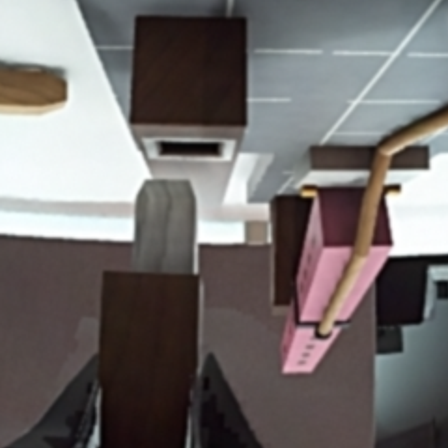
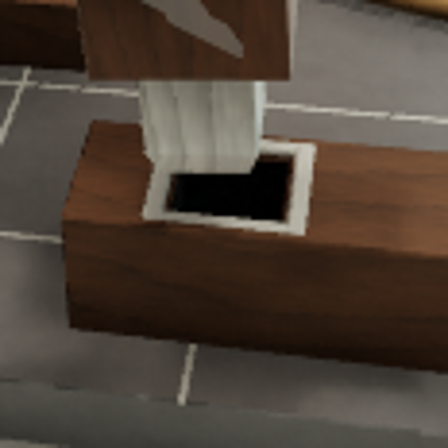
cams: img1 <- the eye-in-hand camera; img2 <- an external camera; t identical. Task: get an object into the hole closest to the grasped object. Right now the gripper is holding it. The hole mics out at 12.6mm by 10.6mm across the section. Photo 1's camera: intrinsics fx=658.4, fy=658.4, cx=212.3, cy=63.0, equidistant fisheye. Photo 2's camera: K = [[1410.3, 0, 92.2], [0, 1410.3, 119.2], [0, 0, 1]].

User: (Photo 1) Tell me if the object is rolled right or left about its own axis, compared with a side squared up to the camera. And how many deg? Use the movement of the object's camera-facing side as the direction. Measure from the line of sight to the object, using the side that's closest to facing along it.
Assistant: 5° left
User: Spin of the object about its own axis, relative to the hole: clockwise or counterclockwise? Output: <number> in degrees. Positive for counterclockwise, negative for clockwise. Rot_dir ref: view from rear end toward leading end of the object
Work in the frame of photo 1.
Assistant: +2
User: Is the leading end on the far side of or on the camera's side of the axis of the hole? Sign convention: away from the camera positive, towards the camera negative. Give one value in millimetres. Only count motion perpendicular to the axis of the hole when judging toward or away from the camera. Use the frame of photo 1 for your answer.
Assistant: -2
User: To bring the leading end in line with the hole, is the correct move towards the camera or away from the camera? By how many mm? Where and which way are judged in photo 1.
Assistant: 2 mm away
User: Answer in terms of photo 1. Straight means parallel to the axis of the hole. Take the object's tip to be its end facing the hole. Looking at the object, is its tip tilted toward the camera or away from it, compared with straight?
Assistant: away
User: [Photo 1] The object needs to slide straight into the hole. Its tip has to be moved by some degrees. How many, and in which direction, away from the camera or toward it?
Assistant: 4 degrees, toward the camera.
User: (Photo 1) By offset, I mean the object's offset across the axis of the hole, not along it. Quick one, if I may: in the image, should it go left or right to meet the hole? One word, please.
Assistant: right
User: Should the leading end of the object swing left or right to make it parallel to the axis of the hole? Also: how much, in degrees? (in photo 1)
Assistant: 1° left
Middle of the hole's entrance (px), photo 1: (189, 149)
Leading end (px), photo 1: (169, 185)
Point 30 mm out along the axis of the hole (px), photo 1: (185, 320)
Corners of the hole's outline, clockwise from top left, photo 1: (155, 141), (222, 142), (220, 157), (159, 156)
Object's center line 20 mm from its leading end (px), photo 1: (164, 301)
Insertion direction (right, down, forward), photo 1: [0.01, -0.94, 0.33]
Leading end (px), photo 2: (208, 150)
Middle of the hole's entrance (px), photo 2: (230, 180)
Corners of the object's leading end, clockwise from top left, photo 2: (165, 125), (259, 126), (253, 176), (155, 174)
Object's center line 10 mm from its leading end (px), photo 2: (201, 77)
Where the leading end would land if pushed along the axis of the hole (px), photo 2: (207, 197)
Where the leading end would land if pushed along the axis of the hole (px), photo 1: (170, 147)
